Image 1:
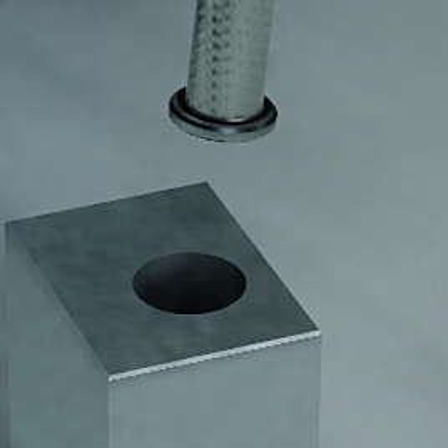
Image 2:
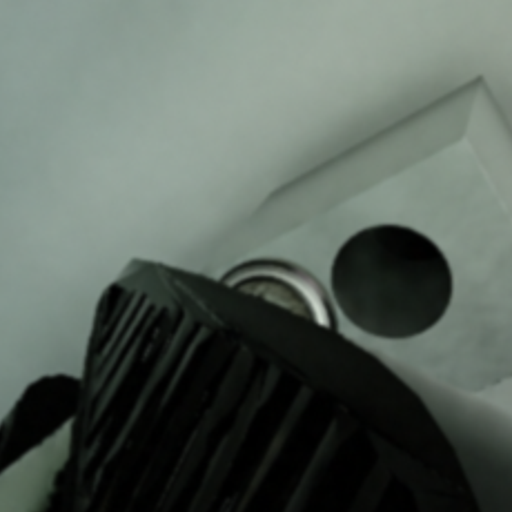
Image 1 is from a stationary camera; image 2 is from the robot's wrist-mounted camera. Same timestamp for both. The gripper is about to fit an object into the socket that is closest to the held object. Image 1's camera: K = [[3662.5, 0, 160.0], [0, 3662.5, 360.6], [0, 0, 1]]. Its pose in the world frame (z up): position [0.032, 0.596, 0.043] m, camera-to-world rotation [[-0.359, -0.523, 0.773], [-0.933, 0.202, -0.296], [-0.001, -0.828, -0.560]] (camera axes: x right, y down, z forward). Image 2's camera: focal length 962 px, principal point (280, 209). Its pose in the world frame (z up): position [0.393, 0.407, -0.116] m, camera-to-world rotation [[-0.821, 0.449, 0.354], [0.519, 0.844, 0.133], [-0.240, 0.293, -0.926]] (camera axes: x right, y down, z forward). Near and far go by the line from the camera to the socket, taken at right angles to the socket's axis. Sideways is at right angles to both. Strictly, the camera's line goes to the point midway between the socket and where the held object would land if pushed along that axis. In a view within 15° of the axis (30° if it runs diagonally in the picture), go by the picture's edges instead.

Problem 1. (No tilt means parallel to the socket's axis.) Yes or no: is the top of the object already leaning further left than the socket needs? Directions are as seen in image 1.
no
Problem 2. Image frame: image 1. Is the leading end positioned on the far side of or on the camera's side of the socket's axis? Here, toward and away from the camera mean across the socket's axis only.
Far side
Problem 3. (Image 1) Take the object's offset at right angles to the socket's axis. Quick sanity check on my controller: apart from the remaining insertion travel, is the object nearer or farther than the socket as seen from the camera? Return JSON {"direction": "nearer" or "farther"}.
{"direction": "farther"}
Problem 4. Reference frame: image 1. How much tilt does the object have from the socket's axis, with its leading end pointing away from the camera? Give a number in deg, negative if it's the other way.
-4
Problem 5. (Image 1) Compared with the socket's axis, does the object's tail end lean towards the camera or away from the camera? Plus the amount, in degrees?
4° away
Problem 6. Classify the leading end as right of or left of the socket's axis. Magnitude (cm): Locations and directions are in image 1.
0.4 cm right
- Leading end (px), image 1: (221, 118)
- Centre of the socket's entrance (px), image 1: (189, 283)
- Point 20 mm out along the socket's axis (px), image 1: (189, 159)
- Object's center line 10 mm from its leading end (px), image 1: (229, 53)
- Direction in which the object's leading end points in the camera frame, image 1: [-0.10, 0.86, 0.50]
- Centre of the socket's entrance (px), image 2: (390, 282)
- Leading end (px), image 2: (274, 321)
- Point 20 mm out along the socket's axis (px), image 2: (366, 348)
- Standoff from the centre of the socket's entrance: 2.1 cm
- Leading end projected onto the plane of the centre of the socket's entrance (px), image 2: (312, 258)
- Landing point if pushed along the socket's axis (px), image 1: (220, 245)
